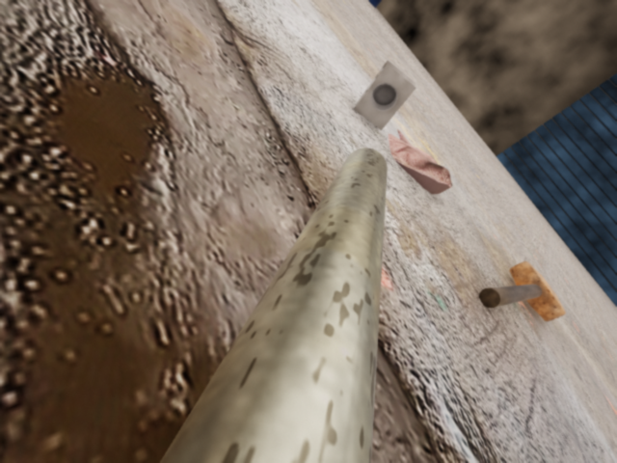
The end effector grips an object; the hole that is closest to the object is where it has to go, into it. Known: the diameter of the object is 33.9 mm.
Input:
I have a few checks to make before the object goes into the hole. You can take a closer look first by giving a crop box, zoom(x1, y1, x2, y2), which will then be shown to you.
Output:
zoom(240, 30, 470, 260)
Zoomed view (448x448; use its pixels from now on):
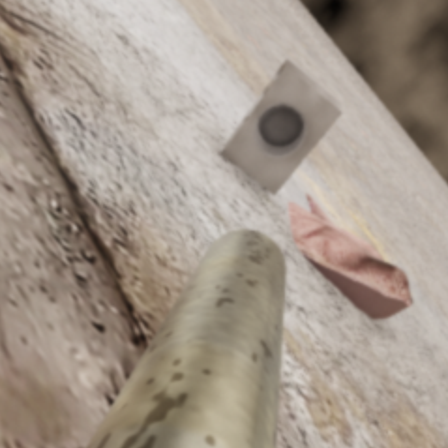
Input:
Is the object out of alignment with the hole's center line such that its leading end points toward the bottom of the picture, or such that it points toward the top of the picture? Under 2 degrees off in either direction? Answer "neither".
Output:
Down
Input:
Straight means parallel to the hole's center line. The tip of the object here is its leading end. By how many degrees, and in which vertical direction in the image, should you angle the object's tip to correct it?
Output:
9° up
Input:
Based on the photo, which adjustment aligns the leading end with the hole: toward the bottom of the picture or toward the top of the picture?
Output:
Up
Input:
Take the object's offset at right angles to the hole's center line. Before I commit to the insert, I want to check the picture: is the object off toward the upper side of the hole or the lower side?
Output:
It's off toward the lower side in the picture.
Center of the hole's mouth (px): (279, 130)
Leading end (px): (243, 271)
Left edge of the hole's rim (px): (255, 129)
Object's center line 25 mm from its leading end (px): (238, 287)
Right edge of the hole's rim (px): (303, 131)
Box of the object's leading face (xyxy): [201, 229, 286, 312]
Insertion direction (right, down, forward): [0.22, -0.53, 0.82]
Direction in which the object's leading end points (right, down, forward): [0.23, -0.40, 0.89]
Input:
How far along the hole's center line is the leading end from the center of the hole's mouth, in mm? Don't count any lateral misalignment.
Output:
Can't tell exactly when looking along the axis: about 239 to 292 mm. A side view would help.
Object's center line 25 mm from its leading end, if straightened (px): (237, 297)
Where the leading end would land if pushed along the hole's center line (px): (272, 136)
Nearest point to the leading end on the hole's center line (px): (256, 262)
